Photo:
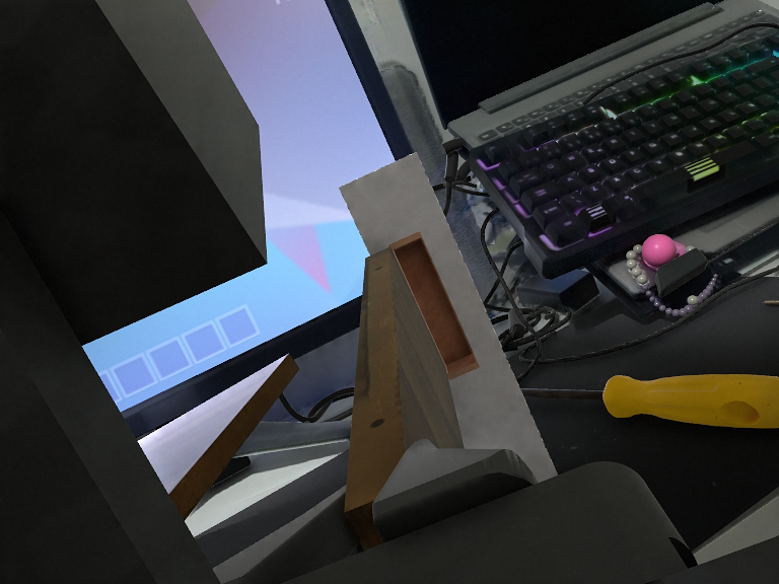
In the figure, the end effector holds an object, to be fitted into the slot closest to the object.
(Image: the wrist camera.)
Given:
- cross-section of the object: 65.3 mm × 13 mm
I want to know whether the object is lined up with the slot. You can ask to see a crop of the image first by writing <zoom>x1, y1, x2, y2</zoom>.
<zoom>280, 190, 570, 480</zoom>
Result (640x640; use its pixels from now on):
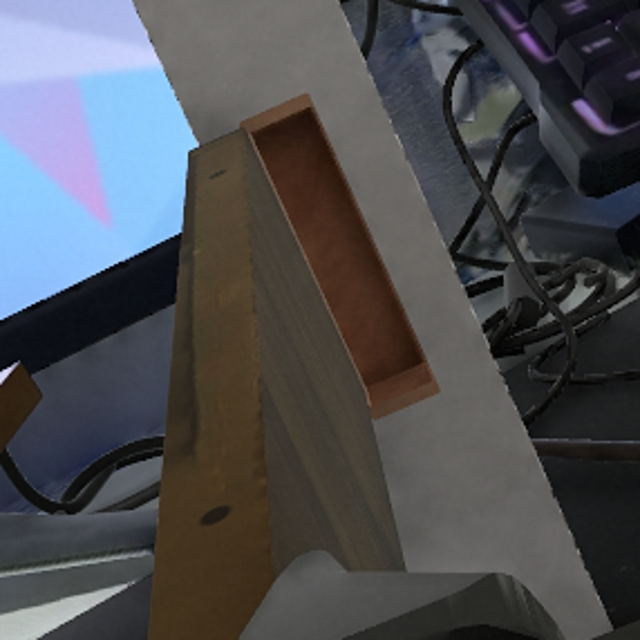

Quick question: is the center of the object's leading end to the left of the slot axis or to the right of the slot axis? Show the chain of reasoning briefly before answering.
Leading end at (278, 274), slot at (341, 259)
Gap along the axis ≈ 9.8 mm
Pushed straight in, it lands at (277, 264)
Its miss has a component of 63.4 px left
Scale that way ≈ 4.55 px/mm
Offset = 63.4 / 4.55 = 13.9 mm
=> left

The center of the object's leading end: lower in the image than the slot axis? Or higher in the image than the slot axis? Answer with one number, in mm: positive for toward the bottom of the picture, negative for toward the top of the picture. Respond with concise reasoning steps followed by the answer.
Leading end at (278, 274), slot at (341, 259)
Gap along the axis ≈ 9.8 mm
Pushed straight in, it lands at (277, 264)
Its miss has a component of 5.4 px toward the bottom of the picture
Scale that way ≈ 4.46 px/mm
Offset = 5.4 / 4.46 = 1.2 mm
=> +1.2

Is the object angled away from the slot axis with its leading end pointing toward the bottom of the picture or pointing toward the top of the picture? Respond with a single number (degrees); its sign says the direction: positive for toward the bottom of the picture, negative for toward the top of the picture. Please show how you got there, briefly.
Leading end at (278, 274)
50 mm back along its center line: (288, 357)
If it were straight, that would be at (283, 331)
The difference has a component of 25.8 px toward the bottom of the picture
At about 5.29 px/mm, that's 25.8 / 5.29 = 4.9 mm
Its rear end leans asin(4.9 / 50) = 6° that way, so its leading end points toward the top of the picture
=> -6

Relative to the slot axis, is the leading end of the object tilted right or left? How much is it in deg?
1° left

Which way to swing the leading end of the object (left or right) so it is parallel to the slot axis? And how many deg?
1° right

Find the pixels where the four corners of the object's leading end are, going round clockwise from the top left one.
(187, 150), (244, 125), (365, 392), (311, 415)

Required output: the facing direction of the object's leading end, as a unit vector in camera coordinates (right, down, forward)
[-0.01, -0.28, 0.96]

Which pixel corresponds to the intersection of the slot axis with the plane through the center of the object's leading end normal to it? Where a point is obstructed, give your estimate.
(343, 268)
